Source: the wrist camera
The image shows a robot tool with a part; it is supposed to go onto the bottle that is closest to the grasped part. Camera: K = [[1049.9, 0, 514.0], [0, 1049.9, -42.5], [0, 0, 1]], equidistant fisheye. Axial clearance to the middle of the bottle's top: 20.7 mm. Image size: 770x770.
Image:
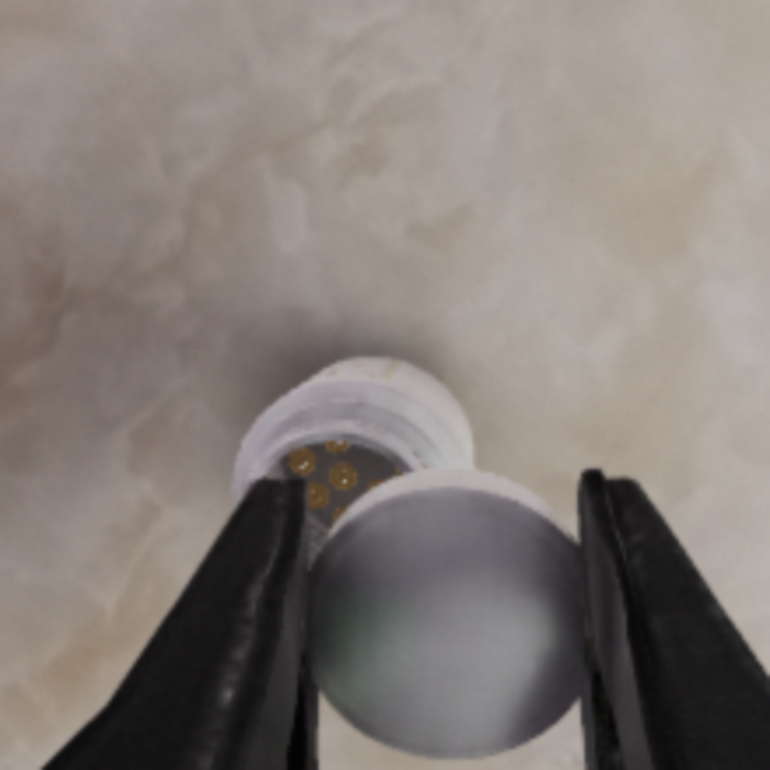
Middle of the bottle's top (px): (336, 525)
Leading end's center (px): (451, 597)
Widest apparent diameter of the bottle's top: 198 px
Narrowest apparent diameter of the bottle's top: 179 px
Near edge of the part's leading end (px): (485, 471)
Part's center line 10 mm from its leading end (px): (450, 622)
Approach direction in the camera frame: [-0.04, 0.29, 0.96]
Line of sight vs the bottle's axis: 16°
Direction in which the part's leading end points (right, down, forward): [-0.06, 0.34, 0.94]
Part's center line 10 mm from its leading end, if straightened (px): (449, 627)
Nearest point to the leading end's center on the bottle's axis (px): (313, 571)
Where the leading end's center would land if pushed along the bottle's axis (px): (453, 547)

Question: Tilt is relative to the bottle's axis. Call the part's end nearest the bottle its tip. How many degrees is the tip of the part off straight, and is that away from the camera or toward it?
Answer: 3°, away from the camera

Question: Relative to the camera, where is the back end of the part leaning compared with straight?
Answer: Toward the camera
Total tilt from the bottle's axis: 3°
